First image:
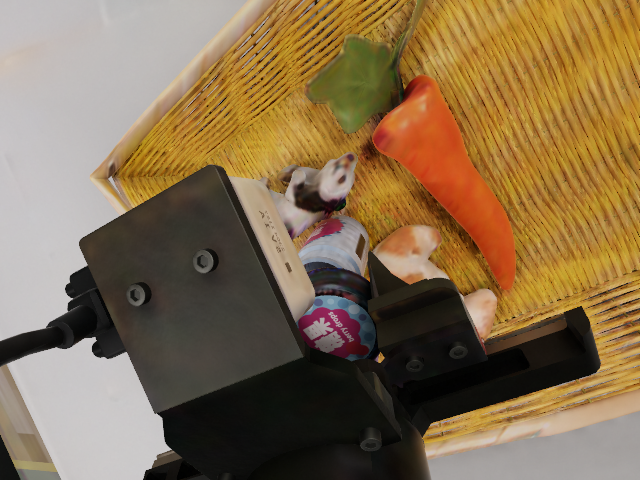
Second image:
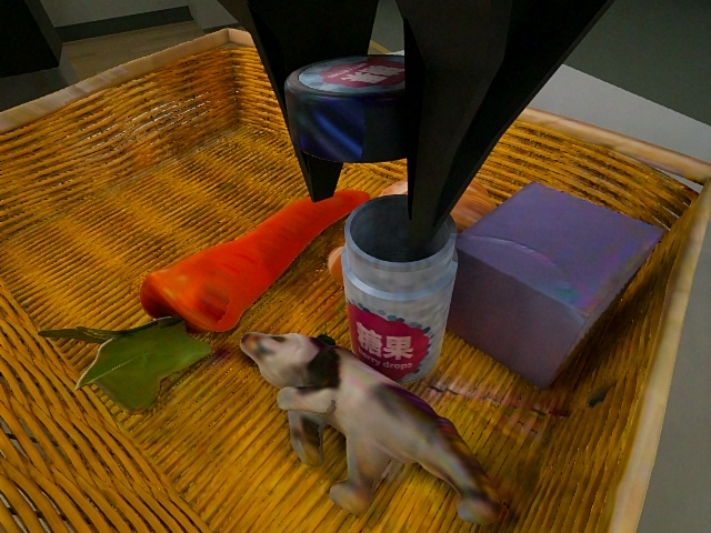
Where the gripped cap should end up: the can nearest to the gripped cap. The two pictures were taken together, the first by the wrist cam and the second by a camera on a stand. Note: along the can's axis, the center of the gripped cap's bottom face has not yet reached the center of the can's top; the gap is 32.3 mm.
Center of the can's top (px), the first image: (320, 290)
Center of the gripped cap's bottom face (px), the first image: (332, 312)
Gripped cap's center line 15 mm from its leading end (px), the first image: (330, 331)
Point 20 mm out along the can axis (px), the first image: (312, 308)
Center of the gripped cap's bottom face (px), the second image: (368, 130)
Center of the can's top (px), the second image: (399, 227)
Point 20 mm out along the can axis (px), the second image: (401, 179)
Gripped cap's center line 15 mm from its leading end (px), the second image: (367, 80)
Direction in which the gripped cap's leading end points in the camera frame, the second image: [0.05, 0.77, 0.63]
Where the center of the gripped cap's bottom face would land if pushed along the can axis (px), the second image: (371, 210)
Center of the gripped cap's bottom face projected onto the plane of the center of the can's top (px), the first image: (342, 282)
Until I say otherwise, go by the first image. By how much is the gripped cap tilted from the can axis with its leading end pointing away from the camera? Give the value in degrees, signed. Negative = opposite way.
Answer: 0.0
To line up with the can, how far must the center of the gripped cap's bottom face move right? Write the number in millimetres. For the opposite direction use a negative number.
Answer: -10
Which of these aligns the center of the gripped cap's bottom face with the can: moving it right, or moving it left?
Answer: Left
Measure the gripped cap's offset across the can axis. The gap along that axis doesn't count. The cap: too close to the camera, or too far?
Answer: Too close
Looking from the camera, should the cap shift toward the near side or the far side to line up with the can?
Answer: Far side
